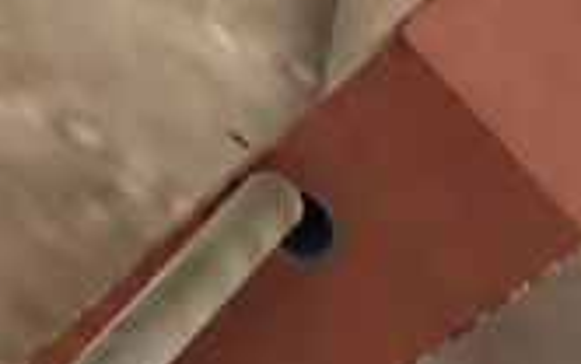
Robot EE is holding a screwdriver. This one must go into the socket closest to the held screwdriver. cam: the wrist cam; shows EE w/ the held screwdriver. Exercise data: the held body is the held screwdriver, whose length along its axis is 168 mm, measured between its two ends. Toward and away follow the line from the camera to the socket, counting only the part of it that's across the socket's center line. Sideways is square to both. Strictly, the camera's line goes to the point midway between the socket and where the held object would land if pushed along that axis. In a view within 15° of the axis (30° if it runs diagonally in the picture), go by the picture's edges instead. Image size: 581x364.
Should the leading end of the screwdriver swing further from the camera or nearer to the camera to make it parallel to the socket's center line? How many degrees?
nearer, 0.9°
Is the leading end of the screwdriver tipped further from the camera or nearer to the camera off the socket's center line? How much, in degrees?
further, 0.9°
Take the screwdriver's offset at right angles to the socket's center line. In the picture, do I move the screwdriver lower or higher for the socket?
Move it lower in the picture.
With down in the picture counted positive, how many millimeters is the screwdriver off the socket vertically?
-3.0 mm
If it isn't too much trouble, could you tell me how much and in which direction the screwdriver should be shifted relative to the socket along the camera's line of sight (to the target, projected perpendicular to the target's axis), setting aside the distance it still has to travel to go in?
1.9 mm away from the camera
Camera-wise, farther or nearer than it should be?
Nearer
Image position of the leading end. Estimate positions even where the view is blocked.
(276, 196)
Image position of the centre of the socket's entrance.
(298, 224)
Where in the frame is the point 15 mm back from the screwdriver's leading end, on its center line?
(190, 283)
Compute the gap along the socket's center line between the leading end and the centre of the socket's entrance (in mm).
1.7 mm
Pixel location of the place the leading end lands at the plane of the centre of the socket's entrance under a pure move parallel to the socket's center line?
(286, 187)
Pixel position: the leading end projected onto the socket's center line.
(289, 233)
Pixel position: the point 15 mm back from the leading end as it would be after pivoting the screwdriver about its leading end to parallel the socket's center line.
(187, 282)
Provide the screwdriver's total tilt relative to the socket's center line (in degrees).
1.2°
